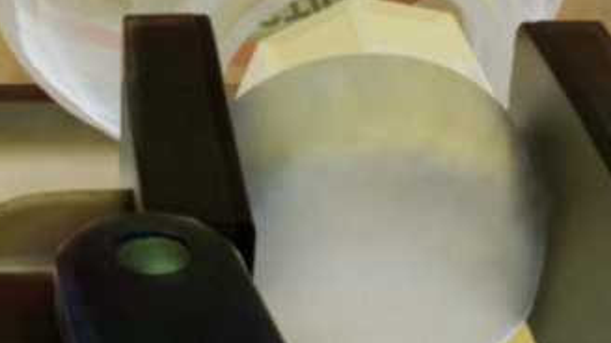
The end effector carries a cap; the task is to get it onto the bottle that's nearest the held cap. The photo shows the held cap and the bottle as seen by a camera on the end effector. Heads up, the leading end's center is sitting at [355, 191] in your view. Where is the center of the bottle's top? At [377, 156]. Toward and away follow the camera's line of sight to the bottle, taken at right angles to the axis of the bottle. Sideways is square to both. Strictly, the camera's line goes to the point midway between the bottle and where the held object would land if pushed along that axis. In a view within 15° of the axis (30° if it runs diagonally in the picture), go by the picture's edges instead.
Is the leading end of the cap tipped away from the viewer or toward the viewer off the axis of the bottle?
away

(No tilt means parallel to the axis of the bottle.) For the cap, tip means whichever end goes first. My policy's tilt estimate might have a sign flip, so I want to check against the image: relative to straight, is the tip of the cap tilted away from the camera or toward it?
The tip is tilted away from the camera.

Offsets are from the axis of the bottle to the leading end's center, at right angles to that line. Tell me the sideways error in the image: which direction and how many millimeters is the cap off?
Left, 2.7 mm

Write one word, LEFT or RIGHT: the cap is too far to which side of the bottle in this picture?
LEFT

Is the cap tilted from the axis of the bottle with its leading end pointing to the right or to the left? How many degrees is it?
right, 5.1°

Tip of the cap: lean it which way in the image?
Left
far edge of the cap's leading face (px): [400, 313]
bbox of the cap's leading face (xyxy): [182, 50, 528, 321]
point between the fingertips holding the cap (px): [350, 127]
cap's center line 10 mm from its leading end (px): [371, 272]
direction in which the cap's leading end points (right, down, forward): [0.01, -0.56, 0.83]
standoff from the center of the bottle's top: 3.7 mm
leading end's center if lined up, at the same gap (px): [387, 184]
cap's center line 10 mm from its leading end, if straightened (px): [383, 272]
